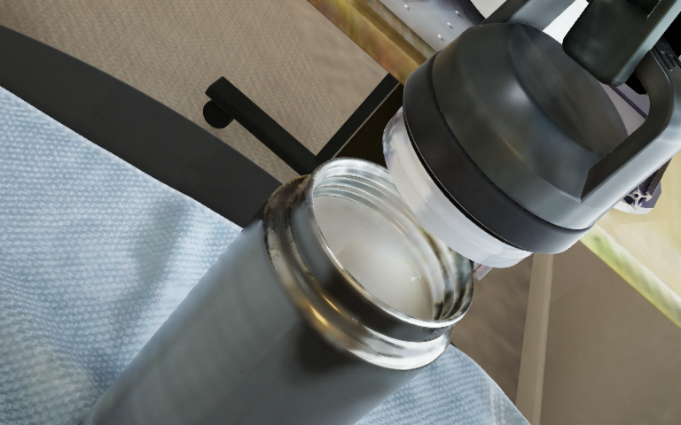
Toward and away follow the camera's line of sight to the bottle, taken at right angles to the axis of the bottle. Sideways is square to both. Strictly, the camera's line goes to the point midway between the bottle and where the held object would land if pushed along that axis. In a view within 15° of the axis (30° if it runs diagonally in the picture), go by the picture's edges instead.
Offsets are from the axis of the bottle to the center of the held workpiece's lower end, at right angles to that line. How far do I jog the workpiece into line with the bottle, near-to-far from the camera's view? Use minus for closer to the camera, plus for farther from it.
-14.0 mm
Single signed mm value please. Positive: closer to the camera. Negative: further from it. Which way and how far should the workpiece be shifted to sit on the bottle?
14.0
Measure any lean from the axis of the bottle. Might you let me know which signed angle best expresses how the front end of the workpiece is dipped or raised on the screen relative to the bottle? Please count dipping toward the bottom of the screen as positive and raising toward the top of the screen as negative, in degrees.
-2°
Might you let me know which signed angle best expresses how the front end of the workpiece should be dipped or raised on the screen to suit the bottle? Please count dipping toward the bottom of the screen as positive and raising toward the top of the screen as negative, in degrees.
+2°
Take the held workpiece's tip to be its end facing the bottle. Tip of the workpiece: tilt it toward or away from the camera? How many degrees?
Toward, 2°
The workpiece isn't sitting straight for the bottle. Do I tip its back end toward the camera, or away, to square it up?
Away
